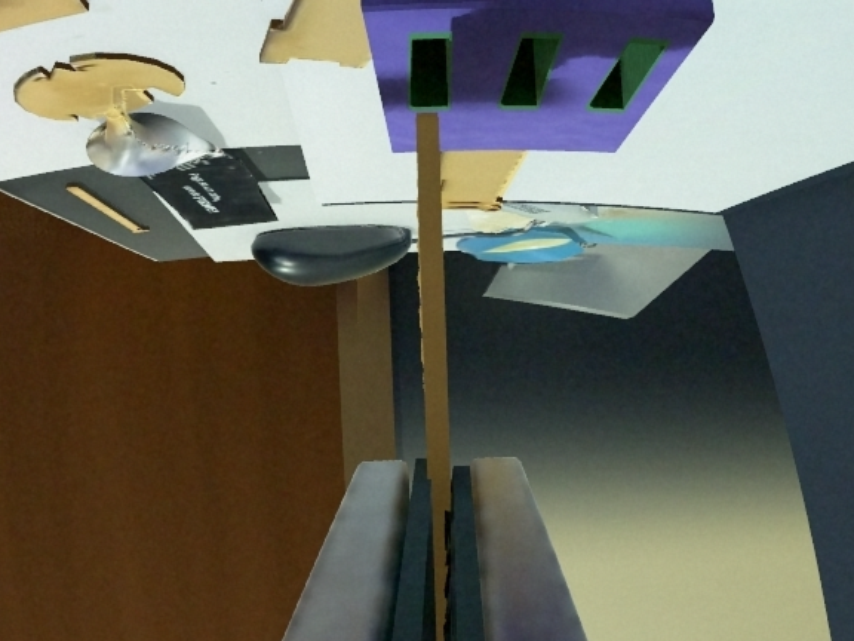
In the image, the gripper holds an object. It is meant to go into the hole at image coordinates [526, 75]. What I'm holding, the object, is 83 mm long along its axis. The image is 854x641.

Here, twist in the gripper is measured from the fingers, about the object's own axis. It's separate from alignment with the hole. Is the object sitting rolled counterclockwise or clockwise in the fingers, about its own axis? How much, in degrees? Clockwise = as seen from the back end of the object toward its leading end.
Clockwise, 2°

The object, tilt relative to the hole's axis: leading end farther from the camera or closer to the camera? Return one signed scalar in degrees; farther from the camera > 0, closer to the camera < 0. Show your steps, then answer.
If it were straight, the object would be seen about 70° from end-on
It's seen about 70° from end-on
Its back end leans 70 - 70 = 0°
Answer: 0

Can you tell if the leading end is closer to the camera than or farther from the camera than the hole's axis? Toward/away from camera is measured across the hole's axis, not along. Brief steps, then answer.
Leading end at (427, 126), hole at (526, 75)
Gap along the axis ≈ 8.8 mm
Pushed straight in, it lands at (425, 64)
Its miss has a component of 14.2 px closer to the camera
Scale that way ≈ 2.98 px/mm
Offset = 14.2 / 2.98 = 4.8 mm
Answer: Closer

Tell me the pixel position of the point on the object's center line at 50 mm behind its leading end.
(439, 525)
